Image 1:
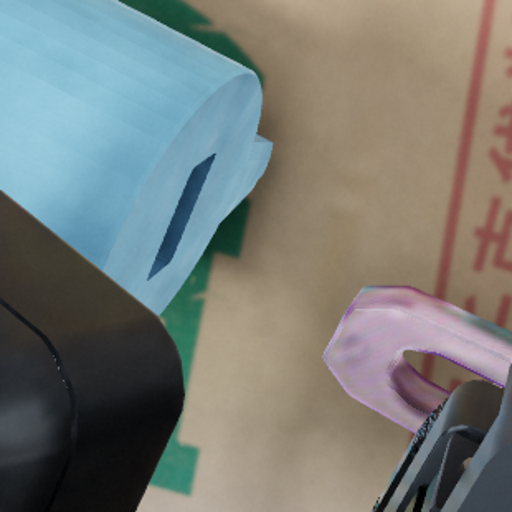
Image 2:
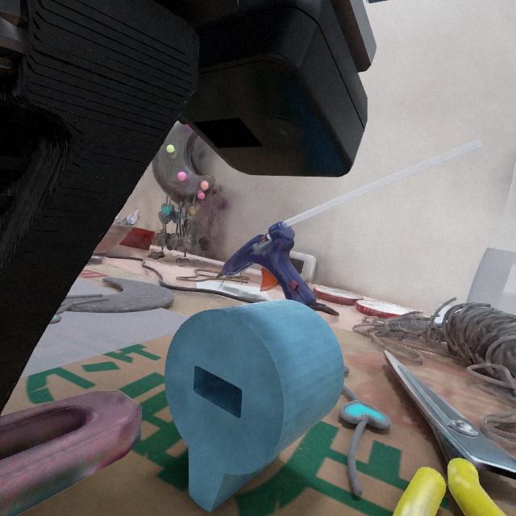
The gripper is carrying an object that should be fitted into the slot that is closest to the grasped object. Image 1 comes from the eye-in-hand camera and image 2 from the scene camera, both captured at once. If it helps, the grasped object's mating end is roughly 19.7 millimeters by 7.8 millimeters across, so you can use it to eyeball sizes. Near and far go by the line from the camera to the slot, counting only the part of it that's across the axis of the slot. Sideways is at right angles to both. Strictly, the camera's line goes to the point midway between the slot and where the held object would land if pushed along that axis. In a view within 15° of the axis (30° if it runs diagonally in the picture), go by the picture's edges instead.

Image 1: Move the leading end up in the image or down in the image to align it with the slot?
Up
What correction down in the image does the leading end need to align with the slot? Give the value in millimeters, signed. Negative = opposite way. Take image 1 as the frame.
-3
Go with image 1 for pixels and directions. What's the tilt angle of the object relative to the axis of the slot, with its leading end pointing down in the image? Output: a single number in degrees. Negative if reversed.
-1.1
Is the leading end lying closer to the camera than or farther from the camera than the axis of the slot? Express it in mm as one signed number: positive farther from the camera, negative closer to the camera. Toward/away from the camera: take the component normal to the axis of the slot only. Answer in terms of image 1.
-1
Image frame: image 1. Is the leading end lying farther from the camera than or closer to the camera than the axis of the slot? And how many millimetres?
Closer, 1 mm
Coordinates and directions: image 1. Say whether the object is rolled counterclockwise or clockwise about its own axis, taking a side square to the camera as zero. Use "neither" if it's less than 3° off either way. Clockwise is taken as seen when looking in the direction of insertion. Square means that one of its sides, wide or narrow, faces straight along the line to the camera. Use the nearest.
Counterclockwise
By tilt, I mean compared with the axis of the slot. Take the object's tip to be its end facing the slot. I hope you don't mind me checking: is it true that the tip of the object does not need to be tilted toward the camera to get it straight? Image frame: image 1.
Yes
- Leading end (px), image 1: [342, 321]
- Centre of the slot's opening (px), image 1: [181, 216]
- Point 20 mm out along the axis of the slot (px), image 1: [304, 278]
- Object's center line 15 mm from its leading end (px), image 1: [430, 367]
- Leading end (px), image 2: [130, 412]
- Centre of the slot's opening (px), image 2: [216, 390]
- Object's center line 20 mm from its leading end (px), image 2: [40, 447]
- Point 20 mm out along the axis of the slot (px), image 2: [163, 413]
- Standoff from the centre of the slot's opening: 28 mm
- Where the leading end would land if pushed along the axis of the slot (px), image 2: [210, 381]
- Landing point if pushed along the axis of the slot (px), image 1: [169, 235]
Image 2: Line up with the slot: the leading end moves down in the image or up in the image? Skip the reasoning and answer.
Down
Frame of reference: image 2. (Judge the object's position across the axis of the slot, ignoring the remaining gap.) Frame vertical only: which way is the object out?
Toward the top
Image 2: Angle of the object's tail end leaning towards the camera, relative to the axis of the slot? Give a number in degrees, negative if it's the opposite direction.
-2.3
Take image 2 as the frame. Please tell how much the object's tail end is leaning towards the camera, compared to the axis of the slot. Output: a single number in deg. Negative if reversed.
-2.3
